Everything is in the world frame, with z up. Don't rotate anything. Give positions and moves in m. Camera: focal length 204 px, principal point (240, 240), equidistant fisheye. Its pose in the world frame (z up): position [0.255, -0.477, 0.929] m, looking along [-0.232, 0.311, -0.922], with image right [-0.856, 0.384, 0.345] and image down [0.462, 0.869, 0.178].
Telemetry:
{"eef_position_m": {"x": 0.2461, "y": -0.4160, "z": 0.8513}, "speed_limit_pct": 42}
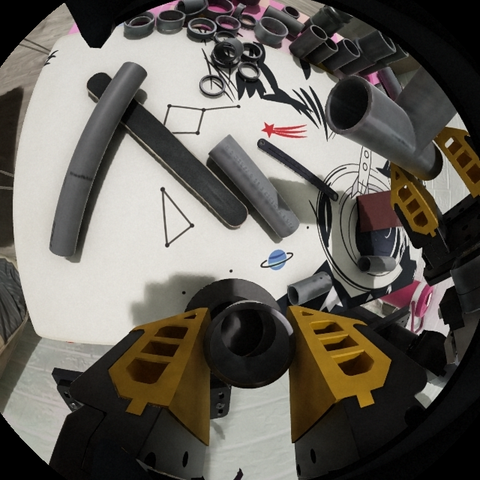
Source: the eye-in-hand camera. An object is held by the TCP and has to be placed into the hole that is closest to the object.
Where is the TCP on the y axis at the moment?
-0.4160
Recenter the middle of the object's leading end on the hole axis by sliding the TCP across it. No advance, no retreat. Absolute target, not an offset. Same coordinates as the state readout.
{"x": 0.2524, "y": -0.4213, "z": 0.8461}
